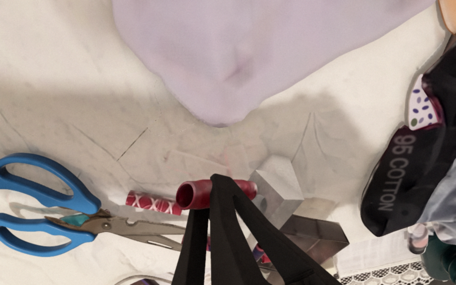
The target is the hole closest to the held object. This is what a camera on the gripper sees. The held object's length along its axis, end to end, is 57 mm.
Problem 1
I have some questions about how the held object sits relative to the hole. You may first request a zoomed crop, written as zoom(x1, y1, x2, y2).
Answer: zoom(170, 130, 300, 260)
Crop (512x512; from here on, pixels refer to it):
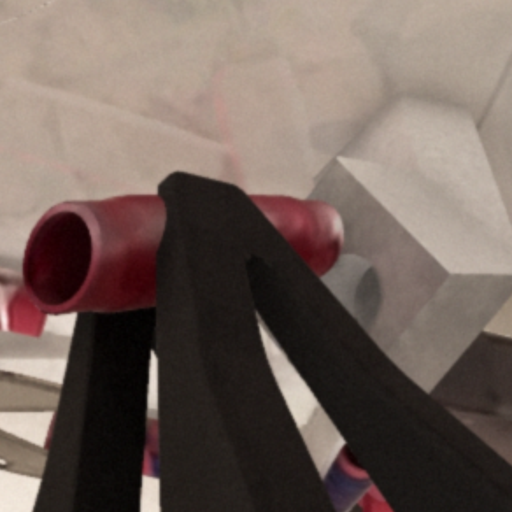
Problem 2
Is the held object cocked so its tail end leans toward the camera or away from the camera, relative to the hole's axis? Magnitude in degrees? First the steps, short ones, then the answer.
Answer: If it were straight, the held object would be seen about 34° from end-on
It's seen about 33° from end-on
Its tail end leans 34 - 33 = 1° toward the camera, so its leading end points away from the camera
=> 1° toward
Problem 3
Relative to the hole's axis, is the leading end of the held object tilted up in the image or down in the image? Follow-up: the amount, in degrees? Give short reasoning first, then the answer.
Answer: Leading end at (309, 240)
50 mm back along its center line: (100, 255)
If it were straight, that would be at (96, 227)
The difference has a component of 27.7 px down in the image
At about 7.89 px/mm, that's 27.7 / 7.89 = 3.5 mm
Its tail end leans asin(3.5 / 50) = 4° that way, so its leading end points up in the image
=> 4° up
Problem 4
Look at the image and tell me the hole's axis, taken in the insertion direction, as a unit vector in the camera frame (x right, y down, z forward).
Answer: [0.62, 0.19, 0.76]
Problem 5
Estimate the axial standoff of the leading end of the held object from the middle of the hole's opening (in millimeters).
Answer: 12.0
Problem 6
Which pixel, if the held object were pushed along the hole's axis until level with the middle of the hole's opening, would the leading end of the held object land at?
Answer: (346, 242)
